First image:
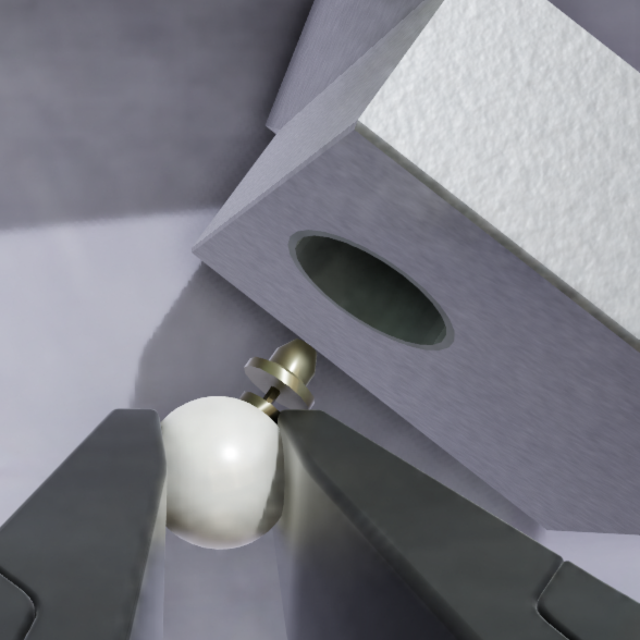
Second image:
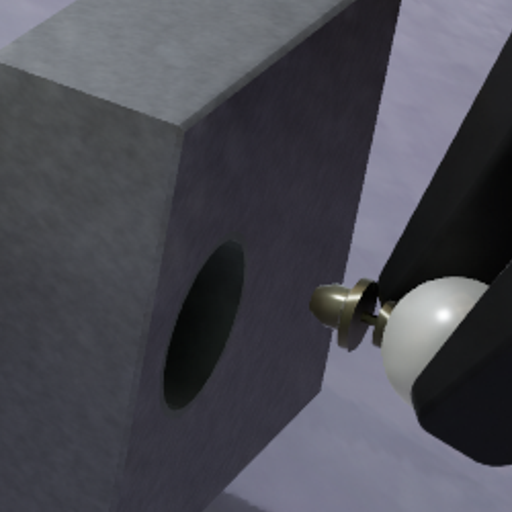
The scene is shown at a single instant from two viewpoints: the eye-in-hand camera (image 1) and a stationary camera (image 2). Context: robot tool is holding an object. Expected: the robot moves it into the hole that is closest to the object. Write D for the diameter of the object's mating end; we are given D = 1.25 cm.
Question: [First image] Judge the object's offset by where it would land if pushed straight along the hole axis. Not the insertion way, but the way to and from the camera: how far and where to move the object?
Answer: 10 mm farther from the camera
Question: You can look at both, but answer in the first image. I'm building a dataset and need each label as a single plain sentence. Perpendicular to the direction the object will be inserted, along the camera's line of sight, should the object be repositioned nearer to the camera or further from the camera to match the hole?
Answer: It should be repositioned further from the camera.
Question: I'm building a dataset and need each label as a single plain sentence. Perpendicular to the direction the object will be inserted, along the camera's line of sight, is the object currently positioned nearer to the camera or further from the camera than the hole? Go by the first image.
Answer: It is positioned nearer to the camera.
